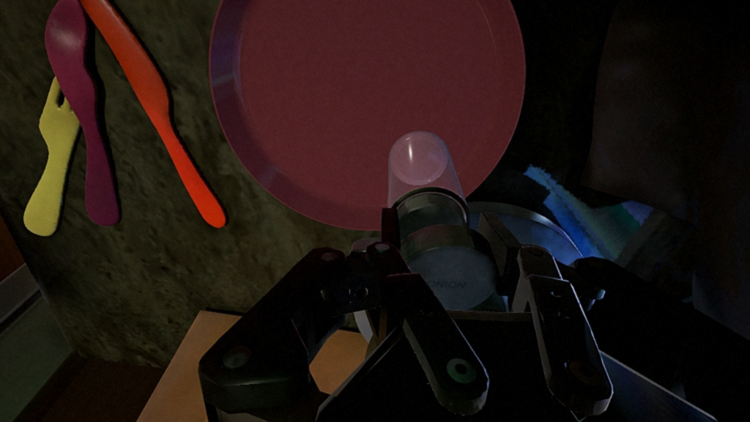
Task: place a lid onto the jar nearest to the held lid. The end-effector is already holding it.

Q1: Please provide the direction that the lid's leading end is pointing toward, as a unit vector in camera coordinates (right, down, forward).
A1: [0.01, -0.63, 0.78]

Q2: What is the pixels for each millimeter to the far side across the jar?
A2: 1.6

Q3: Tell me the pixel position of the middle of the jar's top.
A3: [430, 234]

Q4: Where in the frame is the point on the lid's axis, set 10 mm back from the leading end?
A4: [444, 278]

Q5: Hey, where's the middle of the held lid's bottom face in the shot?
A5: [441, 260]

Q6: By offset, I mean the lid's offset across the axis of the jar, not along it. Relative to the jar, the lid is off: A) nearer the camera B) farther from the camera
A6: A

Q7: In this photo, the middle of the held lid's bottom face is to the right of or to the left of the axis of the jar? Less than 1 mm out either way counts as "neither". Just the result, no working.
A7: right

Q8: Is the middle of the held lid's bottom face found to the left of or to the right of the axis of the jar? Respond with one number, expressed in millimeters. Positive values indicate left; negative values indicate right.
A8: -3

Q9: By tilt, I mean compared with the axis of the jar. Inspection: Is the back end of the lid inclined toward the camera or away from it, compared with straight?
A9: The back end is inclined 5° away from the camera.

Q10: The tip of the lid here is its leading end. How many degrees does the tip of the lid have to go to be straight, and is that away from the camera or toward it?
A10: 5°, away from the camera

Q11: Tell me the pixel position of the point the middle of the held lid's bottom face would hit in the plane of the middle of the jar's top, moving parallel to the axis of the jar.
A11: [435, 229]

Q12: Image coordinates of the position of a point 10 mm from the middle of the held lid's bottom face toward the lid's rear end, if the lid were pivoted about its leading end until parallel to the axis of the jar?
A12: [444, 277]

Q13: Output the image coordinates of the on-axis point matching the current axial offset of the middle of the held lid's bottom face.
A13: [435, 266]
